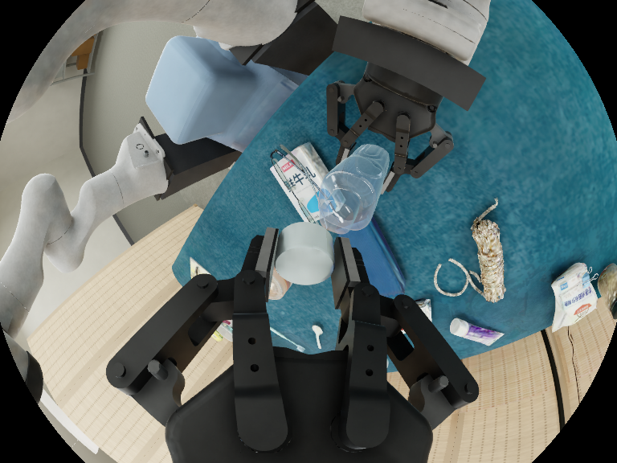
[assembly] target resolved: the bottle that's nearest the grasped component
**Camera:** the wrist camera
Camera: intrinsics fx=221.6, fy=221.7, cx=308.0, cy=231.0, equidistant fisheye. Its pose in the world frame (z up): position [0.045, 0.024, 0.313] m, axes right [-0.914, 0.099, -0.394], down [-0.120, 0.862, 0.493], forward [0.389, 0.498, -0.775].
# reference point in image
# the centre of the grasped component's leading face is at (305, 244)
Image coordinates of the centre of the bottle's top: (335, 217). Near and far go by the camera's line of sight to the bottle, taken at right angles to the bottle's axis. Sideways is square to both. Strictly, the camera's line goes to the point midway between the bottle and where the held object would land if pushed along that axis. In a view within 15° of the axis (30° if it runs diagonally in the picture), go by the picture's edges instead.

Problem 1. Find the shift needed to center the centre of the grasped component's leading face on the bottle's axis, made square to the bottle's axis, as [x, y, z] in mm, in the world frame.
[-7.2, 0.4, 0.0]

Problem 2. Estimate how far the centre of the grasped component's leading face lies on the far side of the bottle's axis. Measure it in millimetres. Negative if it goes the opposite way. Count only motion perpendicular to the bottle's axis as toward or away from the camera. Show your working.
Leading end at (305, 244), bottle at (335, 217)
Gap along the axis ≈ 38.0 mm
Pushed straight on, it lands at (326, 216)
Its miss has a component of 4.3 px to the far side
Scale that way ≈ 1.15 px/mm
Offset = 4.3 / 1.15 = 3.7 mm
Answer: 3.7

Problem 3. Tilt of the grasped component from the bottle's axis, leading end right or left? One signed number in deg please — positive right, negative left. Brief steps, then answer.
Leading end at (305, 244)
10 mm back along its center line: (304, 256)
If it were straight, that would be at (298, 253)
The difference has a component of 7.1 px right
At about 1.77 px/mm, that's 7.1 / 1.77 = 4.0 mm
Its tail end leans asin(4.0 / 10) = 24° that way, so its leading end points left
Answer: -24

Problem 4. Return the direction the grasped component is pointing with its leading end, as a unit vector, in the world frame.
[0.35, -0.20, -0.92]
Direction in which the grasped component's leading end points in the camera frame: [0.02, -0.67, 0.75]
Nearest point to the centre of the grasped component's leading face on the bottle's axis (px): (316, 246)
